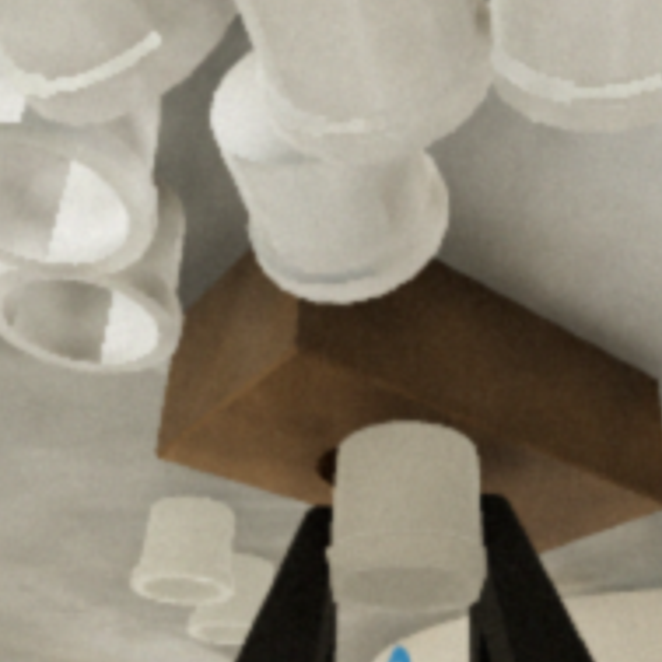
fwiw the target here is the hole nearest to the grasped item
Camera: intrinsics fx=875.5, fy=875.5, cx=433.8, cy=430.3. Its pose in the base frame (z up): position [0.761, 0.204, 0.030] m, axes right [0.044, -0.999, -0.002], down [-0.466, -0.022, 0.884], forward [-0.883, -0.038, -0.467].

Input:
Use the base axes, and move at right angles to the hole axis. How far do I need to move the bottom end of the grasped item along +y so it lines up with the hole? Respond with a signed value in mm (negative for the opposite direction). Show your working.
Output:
Move right ≈ -2.6 mm, along [0.00, -1.00, 0.00]
Move farther from the camera ≈ 9.0 mm, along [-1.00, 0.00, 0.00]
y: -2.6 × -1.0 + 9.0 × 0.0 = 2.6 mm
=> +2.6

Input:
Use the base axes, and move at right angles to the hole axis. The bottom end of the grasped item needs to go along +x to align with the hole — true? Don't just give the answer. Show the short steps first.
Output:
Move right ≈ -2.6 mm, along [0.00, -1.00, 0.00]
Move farther from the camera ≈ 9.0 mm, along [-1.00, 0.00, 0.00]
x: -2.6 × 0.0 + 9.0 × -1.0 = -9.0 mm
=> No

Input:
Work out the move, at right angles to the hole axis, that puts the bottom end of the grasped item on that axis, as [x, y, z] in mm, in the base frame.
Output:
[-9.0, 2.6, 0.0]

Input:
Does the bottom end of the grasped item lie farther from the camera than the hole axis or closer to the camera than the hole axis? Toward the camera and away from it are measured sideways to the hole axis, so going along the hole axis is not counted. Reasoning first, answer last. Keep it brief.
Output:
Leading end at [407, 452], hole at [386, 470]
Gap along the axis ≈ 1.8 mm
Pushed straight in, it lands at [407, 439]
Its miss has a component of 31.8 px closer to the camera
Scale that way ≈ 3.52 px/mm
Offset = 31.8 / 3.52 = 9.0 mm
=> Closer

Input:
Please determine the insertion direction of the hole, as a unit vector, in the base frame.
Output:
[0.00, 0.00, -1.00]

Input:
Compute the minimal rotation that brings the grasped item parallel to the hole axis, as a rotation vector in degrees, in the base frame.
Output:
[-1, 0, 0]

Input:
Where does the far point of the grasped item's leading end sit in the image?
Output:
[406, 481]

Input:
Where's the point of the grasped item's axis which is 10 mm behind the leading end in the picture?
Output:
[407, 530]

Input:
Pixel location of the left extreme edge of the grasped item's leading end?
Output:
[336, 451]

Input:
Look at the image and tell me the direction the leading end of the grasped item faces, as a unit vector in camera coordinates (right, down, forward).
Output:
[-0.01, -0.88, 0.47]

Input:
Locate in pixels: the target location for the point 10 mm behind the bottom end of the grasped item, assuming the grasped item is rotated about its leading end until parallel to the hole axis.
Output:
[406, 530]
